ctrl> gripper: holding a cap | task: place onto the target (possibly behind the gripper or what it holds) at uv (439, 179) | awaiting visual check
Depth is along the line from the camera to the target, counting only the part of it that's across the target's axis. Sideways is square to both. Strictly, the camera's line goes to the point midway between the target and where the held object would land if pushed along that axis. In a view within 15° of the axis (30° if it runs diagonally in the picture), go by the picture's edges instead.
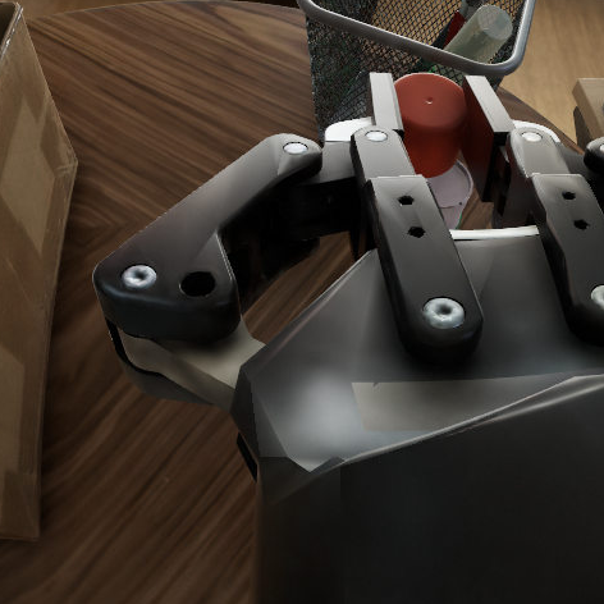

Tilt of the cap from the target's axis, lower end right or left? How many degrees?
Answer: right, 4 degrees
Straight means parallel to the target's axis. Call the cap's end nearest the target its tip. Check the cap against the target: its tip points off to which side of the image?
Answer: Right
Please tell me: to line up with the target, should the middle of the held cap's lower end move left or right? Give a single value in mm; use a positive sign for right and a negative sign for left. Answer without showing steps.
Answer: 10.6
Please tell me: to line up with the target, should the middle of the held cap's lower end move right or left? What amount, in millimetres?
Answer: right, 10.6 mm
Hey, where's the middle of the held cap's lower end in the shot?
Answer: (418, 146)
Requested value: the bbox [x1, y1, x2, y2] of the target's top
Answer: [406, 152, 473, 209]
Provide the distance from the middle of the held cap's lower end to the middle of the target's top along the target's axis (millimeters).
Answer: 12.2 mm
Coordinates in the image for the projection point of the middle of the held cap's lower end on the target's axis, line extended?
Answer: (449, 158)
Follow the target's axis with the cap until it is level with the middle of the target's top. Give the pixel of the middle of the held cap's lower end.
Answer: (411, 168)
